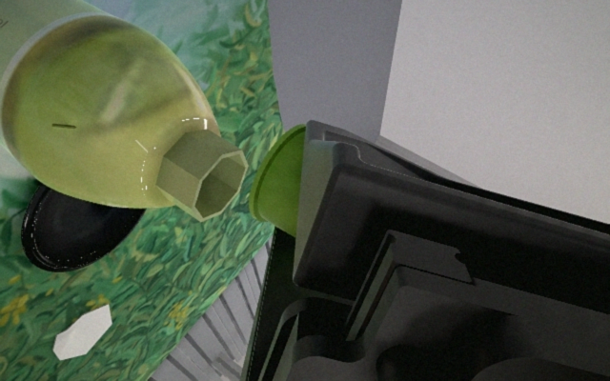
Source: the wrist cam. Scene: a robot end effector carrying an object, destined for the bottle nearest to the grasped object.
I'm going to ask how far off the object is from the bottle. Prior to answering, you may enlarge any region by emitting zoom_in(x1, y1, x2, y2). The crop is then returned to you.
zoom_in(140, 0, 380, 240)
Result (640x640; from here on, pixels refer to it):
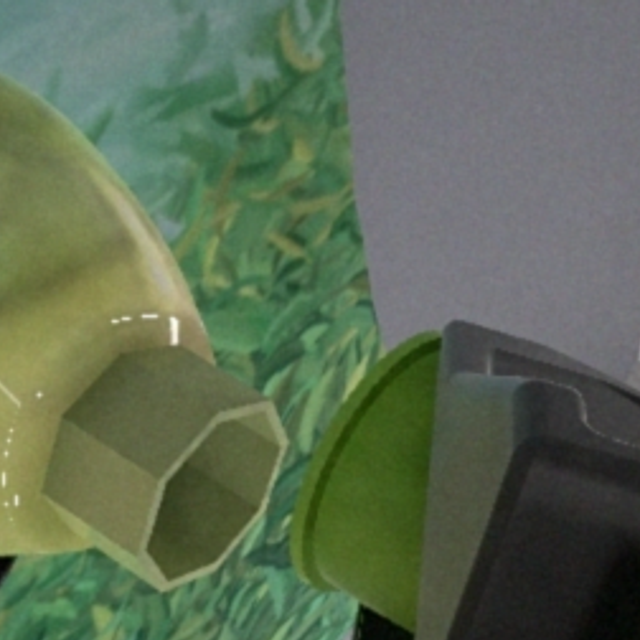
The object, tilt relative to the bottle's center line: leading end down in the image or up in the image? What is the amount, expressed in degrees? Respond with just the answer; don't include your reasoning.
1° down
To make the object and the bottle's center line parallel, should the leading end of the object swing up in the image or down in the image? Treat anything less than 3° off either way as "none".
none
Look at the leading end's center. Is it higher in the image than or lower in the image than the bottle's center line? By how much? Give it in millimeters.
14 mm higher
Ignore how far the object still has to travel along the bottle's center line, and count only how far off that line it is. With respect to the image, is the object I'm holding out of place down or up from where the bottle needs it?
up
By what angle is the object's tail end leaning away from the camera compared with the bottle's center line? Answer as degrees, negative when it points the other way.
-1
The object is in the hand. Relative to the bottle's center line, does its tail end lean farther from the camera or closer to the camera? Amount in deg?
1° closer
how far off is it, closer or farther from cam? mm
closer, 4 mm
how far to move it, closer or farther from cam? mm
farther, 4 mm
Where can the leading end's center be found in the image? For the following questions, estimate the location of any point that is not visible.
(382, 460)
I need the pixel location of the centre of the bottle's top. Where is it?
(216, 497)
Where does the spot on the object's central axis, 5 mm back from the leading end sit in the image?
(417, 480)
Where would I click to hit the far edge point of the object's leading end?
(423, 493)
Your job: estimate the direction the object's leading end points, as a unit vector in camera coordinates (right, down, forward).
[-0.81, -0.47, 0.34]
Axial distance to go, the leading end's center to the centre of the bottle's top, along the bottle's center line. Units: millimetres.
17 mm
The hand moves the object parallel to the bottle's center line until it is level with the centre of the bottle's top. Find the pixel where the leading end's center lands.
(266, 391)
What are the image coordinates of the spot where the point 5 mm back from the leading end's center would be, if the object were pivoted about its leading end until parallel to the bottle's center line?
(417, 481)
